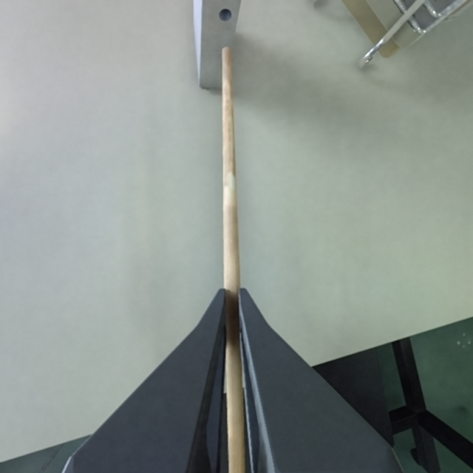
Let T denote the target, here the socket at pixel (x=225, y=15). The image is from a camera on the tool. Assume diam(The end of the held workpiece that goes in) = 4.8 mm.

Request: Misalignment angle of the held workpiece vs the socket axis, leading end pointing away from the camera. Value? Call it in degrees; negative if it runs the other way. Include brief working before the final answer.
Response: If it were straight, the held workpiece would be seen about 50° from end-on
It's seen about 51° from end-on
Its back end leans 51 - 50 = 1° further from the camera, so its leading end points nearer to the camera
Answer: -1
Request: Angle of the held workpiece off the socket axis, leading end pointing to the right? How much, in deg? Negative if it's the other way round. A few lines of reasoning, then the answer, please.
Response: Leading end at x=226, y=50
50 mm back along its center line: x=229, y=154
If it were straight, that would be at x=235, y=153
The difference has a component of 6.8 px to the left
At about 2.11 px/mm, that's 6.8 / 2.11 = 3.2 mm
Its back end leans asin(3.2 / 50) = 4° that way, so its leading end points to the right
Answer: +4
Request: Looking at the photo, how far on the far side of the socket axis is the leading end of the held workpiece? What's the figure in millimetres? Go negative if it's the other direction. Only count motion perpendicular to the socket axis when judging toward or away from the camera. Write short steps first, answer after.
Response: Leading end at x=226, y=50, socket at x=225, y=15
Gap along the axis ≈ 8.2 mm
Pushed straight in, it lands at x=225, y=33
Its miss has a component of 18.2 px further from the camera
Scale that way ≈ 2.05 px/mm
Offset = 18.2 / 2.05 = 8.9 mm
Answer: +8.9
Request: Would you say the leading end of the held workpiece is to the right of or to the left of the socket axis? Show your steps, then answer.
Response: Leading end at x=226, y=50, socket at x=225, y=15
Gap along the axis ≈ 8.2 mm
Pushed straight in, it lands at x=225, y=33
Its miss has a component of 1.7 px to the left
Scale that way ≈ 2.18 px/mm
Offset = 1.7 / 2.18 = 0.8 mm
Answer: left
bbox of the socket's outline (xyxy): [218, 8, 231, 21]
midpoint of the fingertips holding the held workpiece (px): x=232, y=298
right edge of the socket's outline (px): x=231, y=14
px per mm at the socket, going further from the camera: 2.2
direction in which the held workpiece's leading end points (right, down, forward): [-0.03, -1.00, 0.00]
